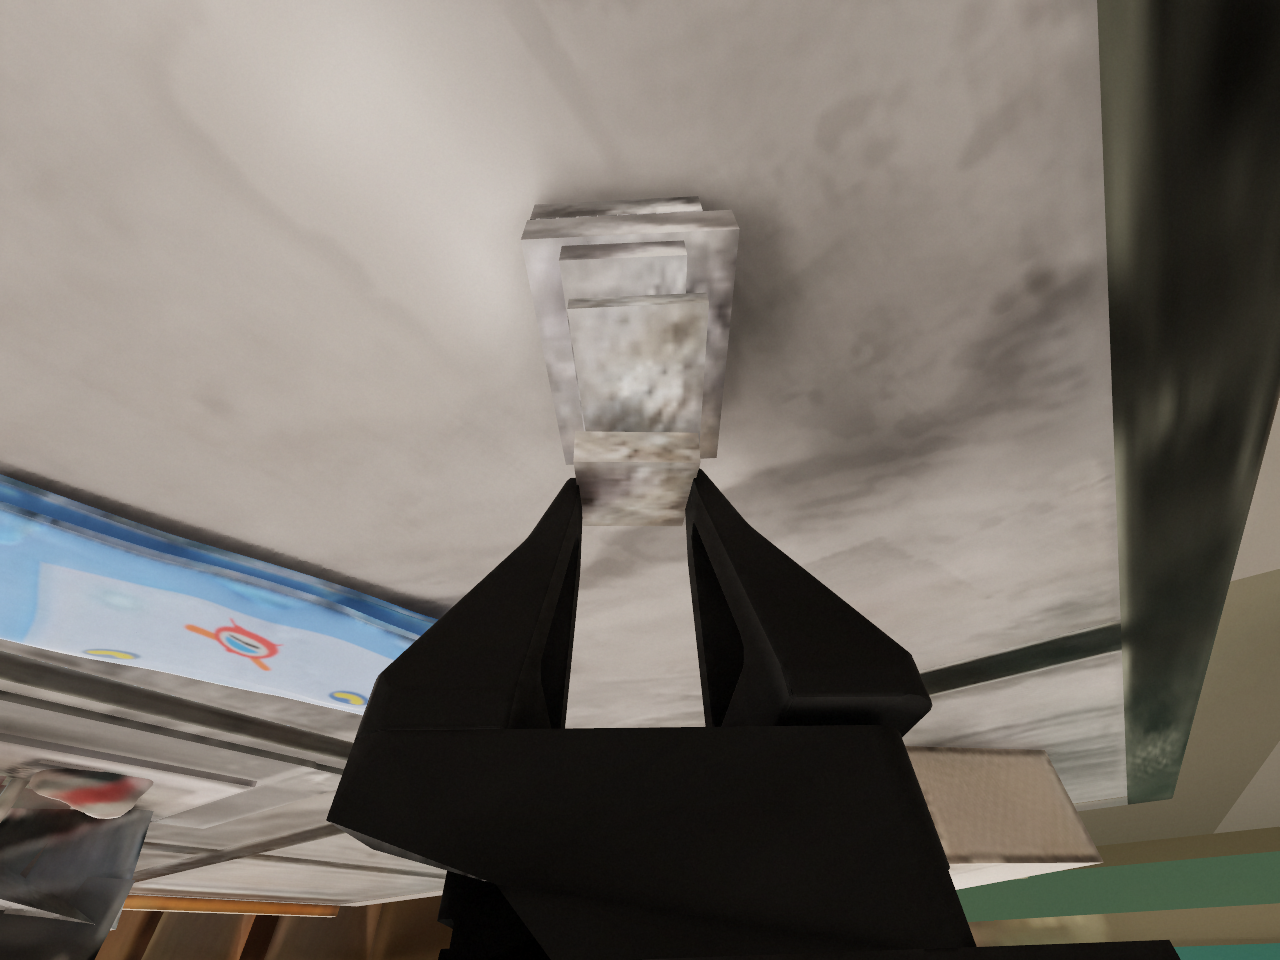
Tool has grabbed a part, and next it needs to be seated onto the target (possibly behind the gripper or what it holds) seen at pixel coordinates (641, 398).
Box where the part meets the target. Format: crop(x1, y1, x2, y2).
crop(500, 170, 910, 580)
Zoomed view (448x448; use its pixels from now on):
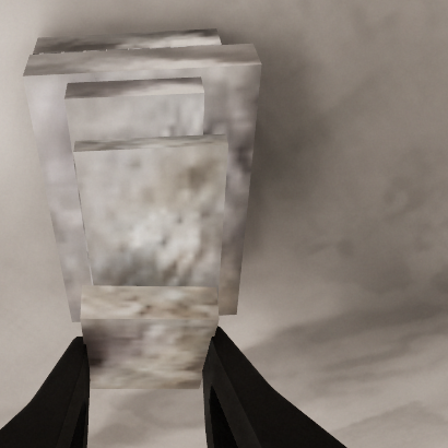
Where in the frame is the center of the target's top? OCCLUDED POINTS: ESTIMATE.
(154, 249)
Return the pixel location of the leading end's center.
(146, 328)
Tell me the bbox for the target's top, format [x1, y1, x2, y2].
[72, 143, 229, 328]
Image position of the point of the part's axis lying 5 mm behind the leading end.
(147, 345)
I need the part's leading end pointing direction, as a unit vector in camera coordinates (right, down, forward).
[-0.01, -0.88, 0.47]
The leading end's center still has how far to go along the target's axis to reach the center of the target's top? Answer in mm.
9.5 mm
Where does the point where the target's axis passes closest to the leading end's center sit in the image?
(156, 274)
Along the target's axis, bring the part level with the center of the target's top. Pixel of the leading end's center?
(146, 302)
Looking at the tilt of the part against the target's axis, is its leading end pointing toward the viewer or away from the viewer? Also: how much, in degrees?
15 degrees toward
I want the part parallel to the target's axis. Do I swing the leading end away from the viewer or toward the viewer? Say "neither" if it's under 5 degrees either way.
away
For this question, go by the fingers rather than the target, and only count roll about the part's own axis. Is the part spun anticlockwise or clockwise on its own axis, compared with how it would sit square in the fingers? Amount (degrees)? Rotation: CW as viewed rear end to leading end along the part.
0 degrees
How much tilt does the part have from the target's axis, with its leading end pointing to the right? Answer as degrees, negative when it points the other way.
1
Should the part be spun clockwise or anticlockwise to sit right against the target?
anticlockwise
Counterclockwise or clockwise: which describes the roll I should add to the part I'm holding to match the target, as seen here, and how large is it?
Counterclockwise, 4°.
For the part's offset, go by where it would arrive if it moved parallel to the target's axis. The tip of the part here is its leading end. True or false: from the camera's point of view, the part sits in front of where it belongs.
False
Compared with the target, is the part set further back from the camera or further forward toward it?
Further back
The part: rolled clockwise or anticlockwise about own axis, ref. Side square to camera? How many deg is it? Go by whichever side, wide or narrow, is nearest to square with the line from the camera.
2 degrees clockwise
